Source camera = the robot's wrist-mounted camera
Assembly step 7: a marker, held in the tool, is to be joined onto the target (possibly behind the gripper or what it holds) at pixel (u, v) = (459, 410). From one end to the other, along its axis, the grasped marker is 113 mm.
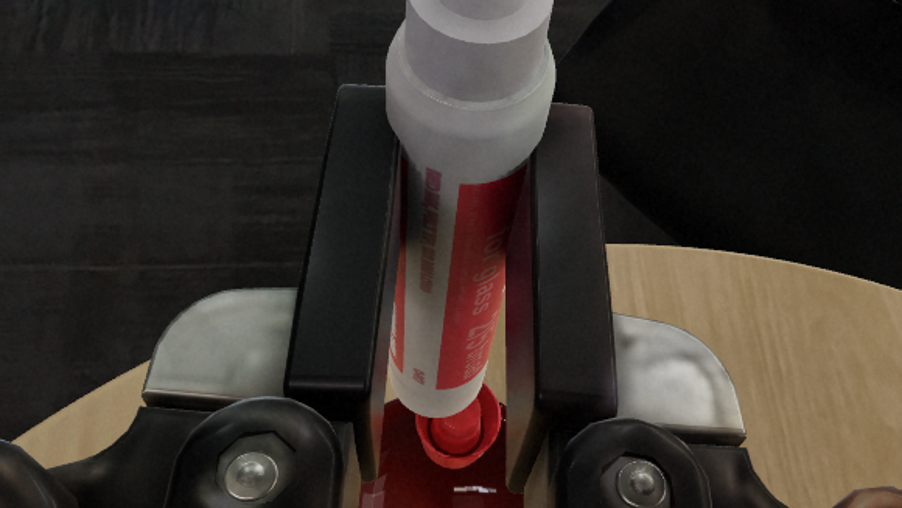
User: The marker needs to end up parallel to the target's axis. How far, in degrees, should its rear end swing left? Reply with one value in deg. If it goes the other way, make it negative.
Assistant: +1

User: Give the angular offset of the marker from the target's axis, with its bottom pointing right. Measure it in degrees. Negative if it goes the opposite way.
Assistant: -1

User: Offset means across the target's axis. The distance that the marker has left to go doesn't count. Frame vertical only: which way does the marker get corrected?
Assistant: Toward the bottom

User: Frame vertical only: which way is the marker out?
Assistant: Toward the top

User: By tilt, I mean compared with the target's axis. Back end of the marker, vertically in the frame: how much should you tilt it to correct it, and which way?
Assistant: 3°, down

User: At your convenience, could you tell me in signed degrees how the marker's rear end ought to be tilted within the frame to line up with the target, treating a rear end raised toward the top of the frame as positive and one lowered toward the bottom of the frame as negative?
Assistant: -3°
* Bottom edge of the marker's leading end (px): (435, 419)
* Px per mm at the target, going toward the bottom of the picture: 4.7
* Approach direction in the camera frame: [-0.08, 0.43, 0.90]
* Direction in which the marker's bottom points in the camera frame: [-0.09, 0.47, 0.88]
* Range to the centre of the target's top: 17.4 cm

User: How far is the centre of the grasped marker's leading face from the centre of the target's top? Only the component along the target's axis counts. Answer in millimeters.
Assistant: Unclear from nearly end-on: probably 13 to 31 mm. A look from the side would help.
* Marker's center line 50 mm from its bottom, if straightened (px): (446, 270)
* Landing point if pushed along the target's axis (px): (434, 394)
